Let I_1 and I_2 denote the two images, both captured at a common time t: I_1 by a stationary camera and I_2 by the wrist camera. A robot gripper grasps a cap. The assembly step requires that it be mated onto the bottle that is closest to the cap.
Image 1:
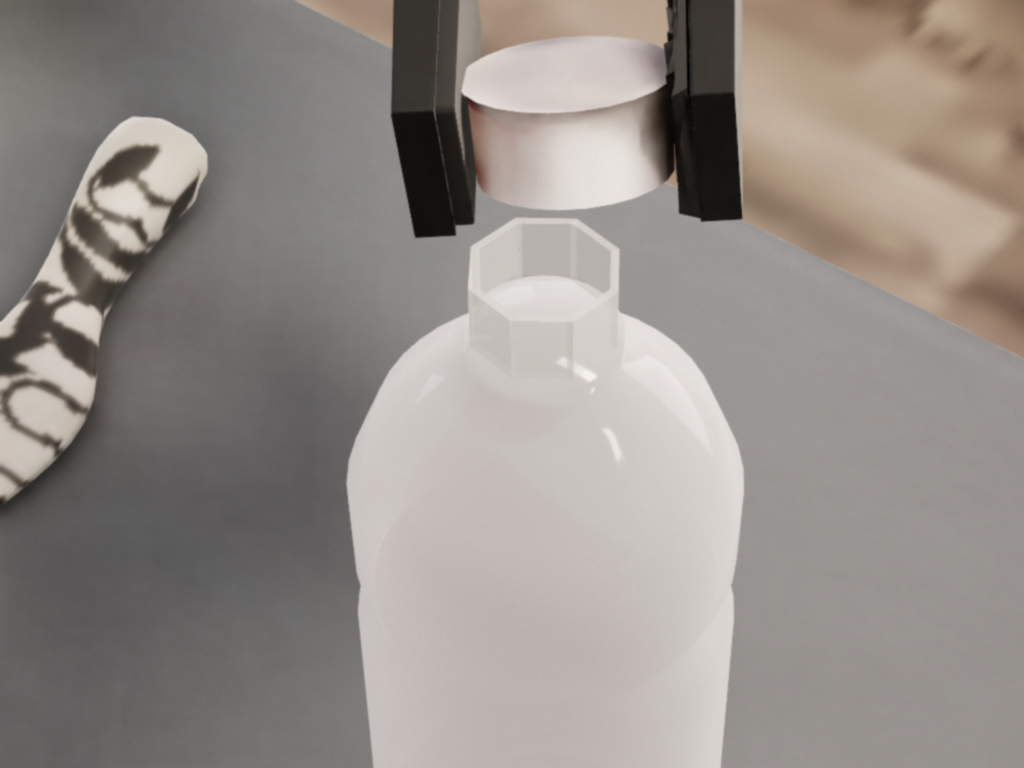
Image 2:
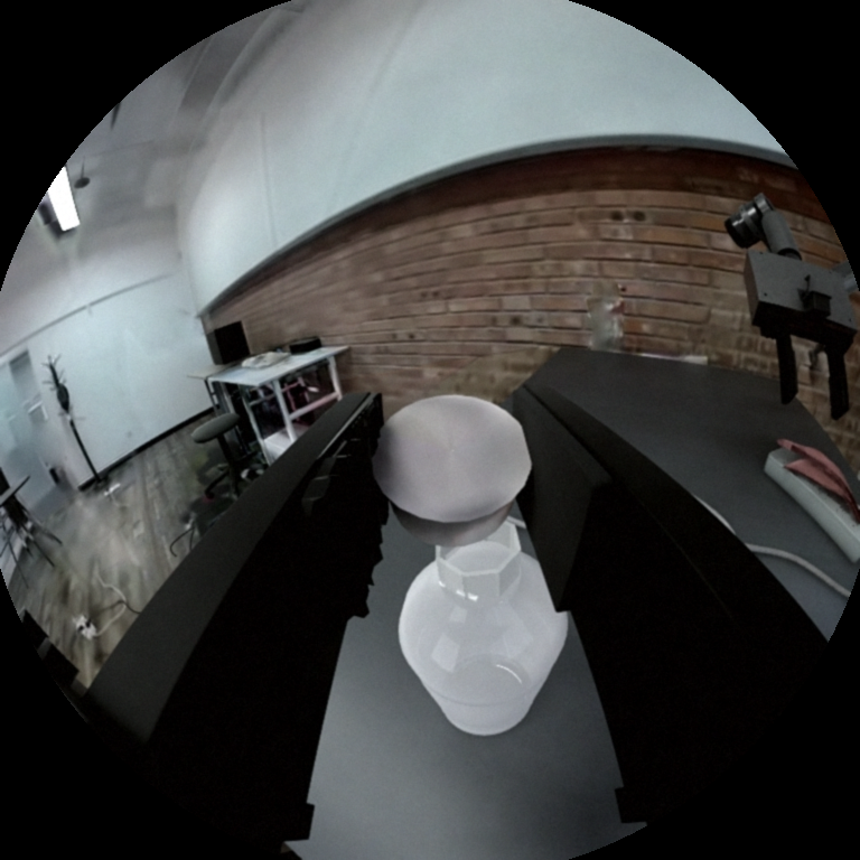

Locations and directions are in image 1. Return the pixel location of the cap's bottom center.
(576, 171)
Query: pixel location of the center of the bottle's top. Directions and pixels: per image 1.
(544, 269)
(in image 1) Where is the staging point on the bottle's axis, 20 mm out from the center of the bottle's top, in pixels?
(543, 178)
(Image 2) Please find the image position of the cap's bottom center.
(451, 489)
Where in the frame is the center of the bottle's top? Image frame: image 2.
(477, 541)
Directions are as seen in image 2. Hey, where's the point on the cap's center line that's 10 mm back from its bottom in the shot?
(451, 466)
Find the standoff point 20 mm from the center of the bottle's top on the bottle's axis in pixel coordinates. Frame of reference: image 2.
(472, 490)
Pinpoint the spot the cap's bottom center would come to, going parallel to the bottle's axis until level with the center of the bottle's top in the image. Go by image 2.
(459, 544)
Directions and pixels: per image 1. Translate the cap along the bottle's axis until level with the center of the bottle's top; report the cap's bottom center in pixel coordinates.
(575, 268)
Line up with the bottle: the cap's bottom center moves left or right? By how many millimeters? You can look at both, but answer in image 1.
left, 5.2 mm
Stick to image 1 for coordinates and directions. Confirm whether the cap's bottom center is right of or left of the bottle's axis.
right
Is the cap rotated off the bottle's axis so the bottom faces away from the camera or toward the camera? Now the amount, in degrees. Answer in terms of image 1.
toward, 20°
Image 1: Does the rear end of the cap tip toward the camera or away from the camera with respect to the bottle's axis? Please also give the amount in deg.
away, 20°
